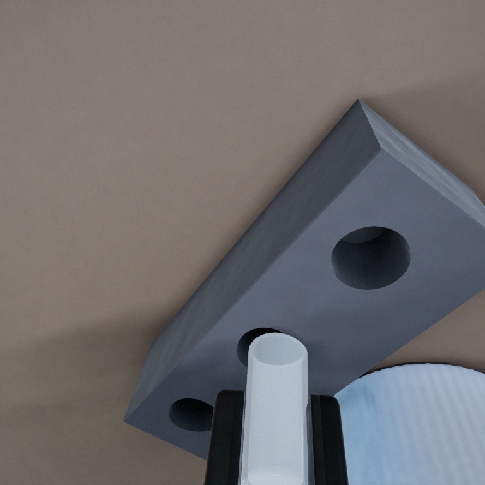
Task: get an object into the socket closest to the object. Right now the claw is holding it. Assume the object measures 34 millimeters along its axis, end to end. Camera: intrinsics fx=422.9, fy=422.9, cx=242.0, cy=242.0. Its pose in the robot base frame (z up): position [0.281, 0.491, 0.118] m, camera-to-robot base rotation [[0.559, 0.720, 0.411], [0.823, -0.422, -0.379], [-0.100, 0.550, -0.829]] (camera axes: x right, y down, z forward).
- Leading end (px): (277, 351)
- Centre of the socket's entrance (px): (267, 351)
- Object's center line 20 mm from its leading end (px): (275, 423)
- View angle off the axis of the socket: 48°
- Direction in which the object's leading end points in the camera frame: [0.08, -0.64, 0.76]
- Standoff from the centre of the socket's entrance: 2.0 mm
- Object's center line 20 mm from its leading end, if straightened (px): (274, 417)
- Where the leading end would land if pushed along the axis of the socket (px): (277, 345)
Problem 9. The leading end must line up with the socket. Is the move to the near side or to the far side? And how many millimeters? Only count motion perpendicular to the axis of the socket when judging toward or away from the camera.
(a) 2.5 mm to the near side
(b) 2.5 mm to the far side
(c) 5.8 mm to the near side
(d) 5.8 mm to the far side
b
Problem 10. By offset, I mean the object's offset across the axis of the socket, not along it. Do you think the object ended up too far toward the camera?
Yes
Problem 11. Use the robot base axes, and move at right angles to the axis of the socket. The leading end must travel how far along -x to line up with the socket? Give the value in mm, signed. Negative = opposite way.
-0.6
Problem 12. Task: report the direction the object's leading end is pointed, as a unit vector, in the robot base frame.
[-0.11, 0.05, -0.99]
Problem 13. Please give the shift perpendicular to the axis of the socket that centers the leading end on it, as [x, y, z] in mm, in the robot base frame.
[0.6, -3.6, 0.0]
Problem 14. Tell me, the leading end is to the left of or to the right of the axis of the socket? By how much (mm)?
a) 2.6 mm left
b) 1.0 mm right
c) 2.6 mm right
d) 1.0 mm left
c
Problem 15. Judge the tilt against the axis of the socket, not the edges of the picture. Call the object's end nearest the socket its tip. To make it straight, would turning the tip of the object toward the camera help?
No
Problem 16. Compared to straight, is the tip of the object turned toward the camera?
Yes
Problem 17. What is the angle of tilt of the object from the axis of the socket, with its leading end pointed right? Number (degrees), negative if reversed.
-1
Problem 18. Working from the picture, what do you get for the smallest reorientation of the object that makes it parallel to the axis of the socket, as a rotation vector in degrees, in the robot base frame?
[-3, -6, 0]
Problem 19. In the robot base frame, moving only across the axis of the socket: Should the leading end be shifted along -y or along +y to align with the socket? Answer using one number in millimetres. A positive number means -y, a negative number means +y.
+3.6
